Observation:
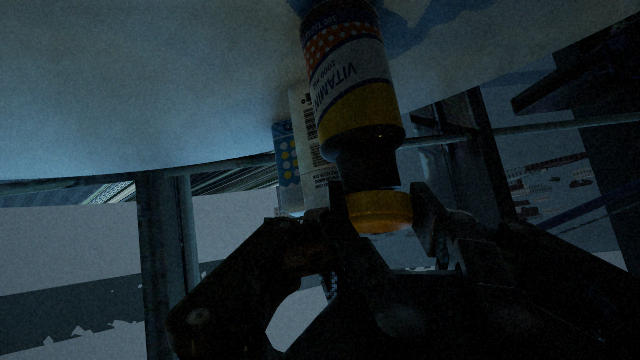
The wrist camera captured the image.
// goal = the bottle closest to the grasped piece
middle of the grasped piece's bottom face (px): (372, 200)
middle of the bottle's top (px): (372, 193)
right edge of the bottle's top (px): (402, 187)
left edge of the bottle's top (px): (343, 198)
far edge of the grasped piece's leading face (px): (374, 207)
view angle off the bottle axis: 83°
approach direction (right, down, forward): [-0.16, -0.97, 0.19]
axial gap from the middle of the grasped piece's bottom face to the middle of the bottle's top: 3.7 mm
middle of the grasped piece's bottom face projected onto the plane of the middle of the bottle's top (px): (371, 193)

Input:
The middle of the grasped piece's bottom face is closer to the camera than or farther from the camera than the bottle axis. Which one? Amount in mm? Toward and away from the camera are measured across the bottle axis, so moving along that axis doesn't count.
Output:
Hard to tell from this view: probably between 11.0 mm closer and 8.0 mm farther. I'd look again from closer, or from another side.

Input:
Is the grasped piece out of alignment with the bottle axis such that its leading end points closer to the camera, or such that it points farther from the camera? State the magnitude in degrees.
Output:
7° farther

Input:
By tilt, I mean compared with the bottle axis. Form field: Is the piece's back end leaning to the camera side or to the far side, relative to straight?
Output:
The back end leans 7° to the camera side.

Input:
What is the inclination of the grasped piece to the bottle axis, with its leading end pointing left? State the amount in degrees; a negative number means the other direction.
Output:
-6

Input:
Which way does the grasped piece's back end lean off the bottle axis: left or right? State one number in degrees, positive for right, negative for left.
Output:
-6
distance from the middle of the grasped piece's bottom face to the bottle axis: 0.4 mm
